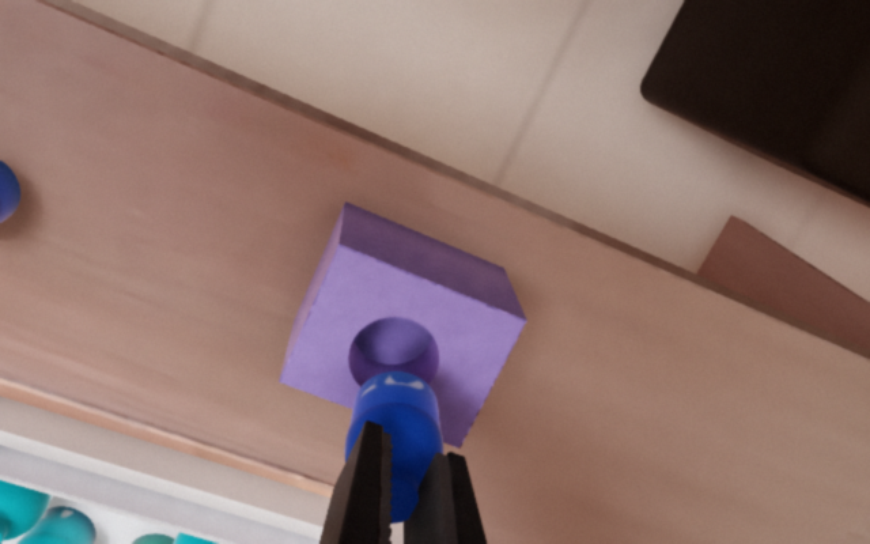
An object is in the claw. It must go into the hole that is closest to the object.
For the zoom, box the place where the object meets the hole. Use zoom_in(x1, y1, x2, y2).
zoom_in(250, 274, 520, 544)
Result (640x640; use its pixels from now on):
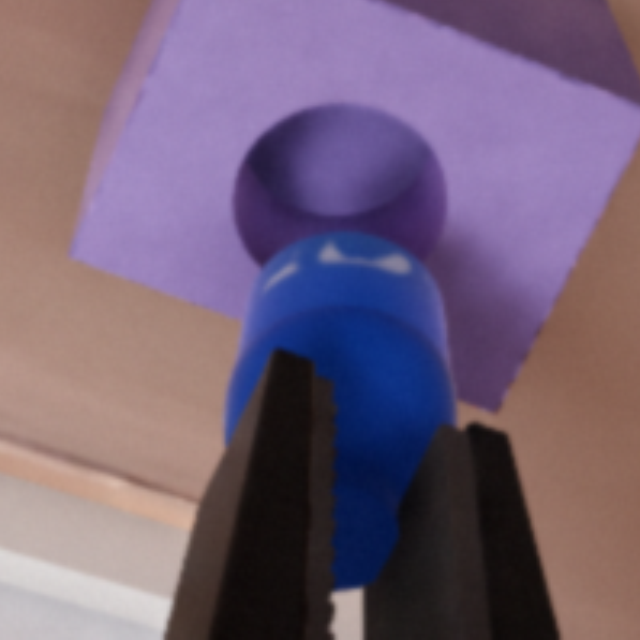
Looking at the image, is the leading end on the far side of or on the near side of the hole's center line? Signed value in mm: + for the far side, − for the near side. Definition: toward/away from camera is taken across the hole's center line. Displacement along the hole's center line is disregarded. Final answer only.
6
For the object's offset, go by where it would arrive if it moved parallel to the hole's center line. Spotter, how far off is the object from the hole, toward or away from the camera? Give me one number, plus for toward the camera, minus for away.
-6 mm
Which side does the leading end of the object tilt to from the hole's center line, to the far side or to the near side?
Near side
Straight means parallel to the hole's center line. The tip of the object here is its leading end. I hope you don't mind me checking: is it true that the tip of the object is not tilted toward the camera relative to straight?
No
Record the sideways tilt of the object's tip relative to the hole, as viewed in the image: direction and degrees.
Right, 2°
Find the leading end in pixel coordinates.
(344, 313)
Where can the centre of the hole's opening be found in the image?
(340, 202)
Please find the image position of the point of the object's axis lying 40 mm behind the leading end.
(336, 537)
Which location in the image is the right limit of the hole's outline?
(447, 198)
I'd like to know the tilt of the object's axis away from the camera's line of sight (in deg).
34 deg
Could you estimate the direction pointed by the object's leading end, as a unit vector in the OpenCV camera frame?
[-0.02, -0.42, 0.91]
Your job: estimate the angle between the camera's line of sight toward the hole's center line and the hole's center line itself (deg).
25 deg
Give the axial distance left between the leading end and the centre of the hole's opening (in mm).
18 mm
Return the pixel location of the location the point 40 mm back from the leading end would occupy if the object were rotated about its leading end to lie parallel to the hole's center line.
(352, 506)
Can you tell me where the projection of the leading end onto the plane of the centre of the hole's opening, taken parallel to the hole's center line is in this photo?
(342, 246)
